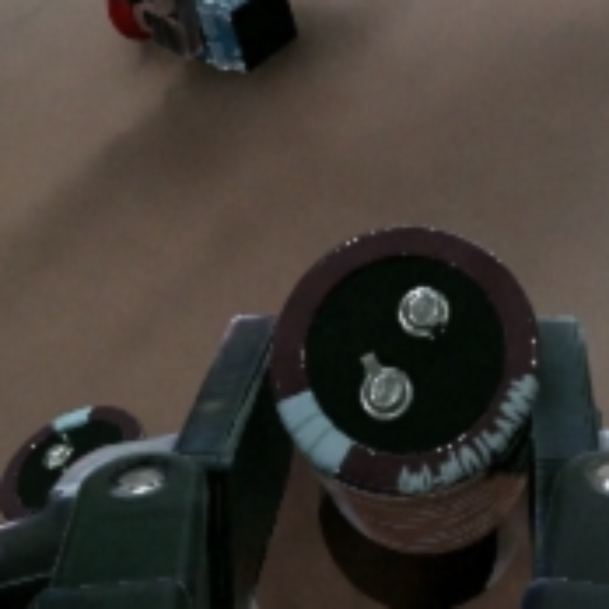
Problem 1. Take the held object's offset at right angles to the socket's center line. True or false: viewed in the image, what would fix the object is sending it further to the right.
True

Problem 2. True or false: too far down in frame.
False

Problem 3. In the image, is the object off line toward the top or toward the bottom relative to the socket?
Toward the top

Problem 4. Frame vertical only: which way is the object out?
Toward the top

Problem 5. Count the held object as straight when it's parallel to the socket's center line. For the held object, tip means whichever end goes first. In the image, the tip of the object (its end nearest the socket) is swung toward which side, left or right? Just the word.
right
